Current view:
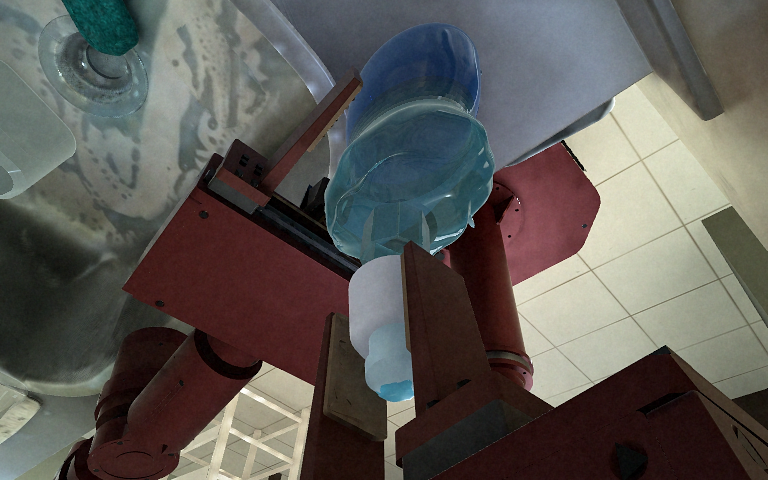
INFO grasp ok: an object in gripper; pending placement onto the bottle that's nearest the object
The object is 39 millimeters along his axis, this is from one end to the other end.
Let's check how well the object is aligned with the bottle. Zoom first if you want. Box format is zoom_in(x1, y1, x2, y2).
zoom_in(260, 140, 530, 410)
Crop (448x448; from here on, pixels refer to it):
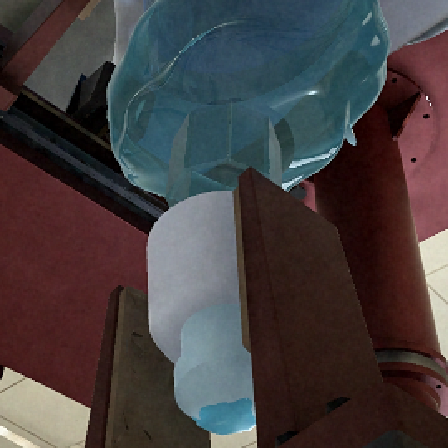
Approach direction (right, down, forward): [0.06, -0.65, 0.76]

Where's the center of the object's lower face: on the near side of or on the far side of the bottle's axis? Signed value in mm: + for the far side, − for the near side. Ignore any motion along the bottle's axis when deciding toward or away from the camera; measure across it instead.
1.6

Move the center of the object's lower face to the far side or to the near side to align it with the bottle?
Near side
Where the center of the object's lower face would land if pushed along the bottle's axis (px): (223, 207)
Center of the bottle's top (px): (223, 202)

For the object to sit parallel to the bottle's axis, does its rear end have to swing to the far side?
Yes
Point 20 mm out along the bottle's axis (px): (219, 271)
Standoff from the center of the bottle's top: 11.8 mm

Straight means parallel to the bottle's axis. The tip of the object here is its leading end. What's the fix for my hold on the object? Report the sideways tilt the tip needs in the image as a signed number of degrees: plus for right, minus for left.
7.0°

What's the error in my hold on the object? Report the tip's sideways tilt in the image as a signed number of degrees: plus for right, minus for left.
-7.0°
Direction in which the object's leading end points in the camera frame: [-0.07, -0.63, 0.78]
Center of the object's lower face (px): (221, 247)
